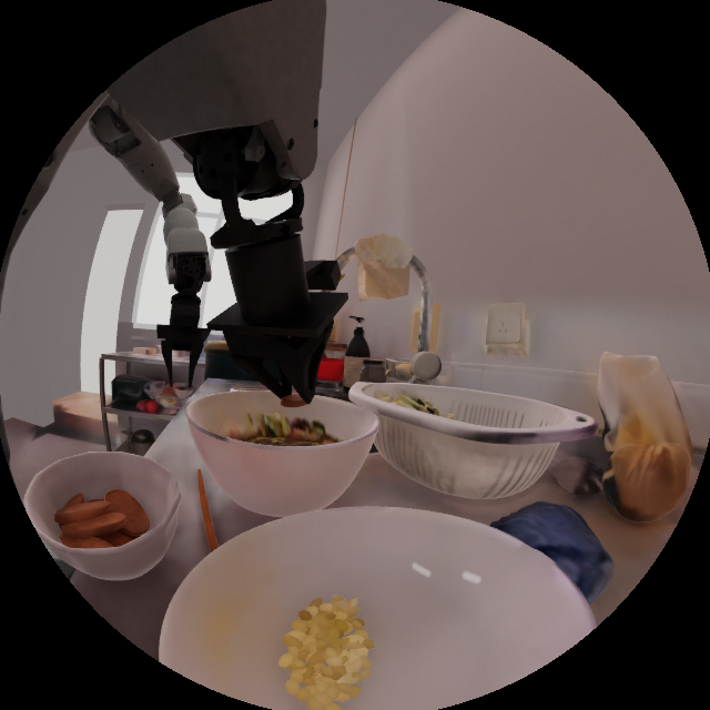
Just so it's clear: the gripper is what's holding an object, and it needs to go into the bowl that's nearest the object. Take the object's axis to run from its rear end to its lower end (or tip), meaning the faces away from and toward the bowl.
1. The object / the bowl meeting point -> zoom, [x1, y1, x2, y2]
[100, 220, 510, 630]
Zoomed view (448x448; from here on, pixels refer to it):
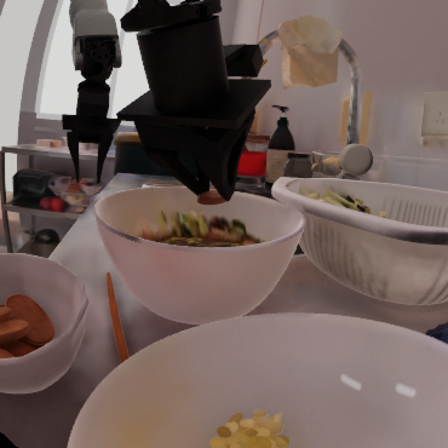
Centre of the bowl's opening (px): (199, 207)
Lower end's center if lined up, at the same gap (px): (199, 204)
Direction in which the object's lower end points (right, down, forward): [-0.09, 1.00, 0.00]
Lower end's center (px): (215, 199)
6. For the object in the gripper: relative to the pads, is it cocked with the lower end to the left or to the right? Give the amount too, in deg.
Hard to tell from this view: probably between 7° left and 46° right. A closer look or another angle would help.
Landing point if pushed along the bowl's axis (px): (214, 202)
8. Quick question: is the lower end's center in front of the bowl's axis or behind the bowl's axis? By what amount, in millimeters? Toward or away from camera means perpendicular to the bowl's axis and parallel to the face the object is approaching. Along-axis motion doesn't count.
Hard to tell from this view: somewhere between 11.0 mm behind and 28.0 mm behind. A closer look or another angle would help.
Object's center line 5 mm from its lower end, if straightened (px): (215, 194)
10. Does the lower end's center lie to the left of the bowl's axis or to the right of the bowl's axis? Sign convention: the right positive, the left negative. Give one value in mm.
13.4
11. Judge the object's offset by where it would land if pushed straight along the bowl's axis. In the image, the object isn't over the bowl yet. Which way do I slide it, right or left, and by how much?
Left, 13.4 mm
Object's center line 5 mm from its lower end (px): (215, 194)
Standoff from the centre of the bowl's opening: 3.1 mm
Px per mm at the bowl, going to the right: 1.2
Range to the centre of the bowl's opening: 23.6 cm
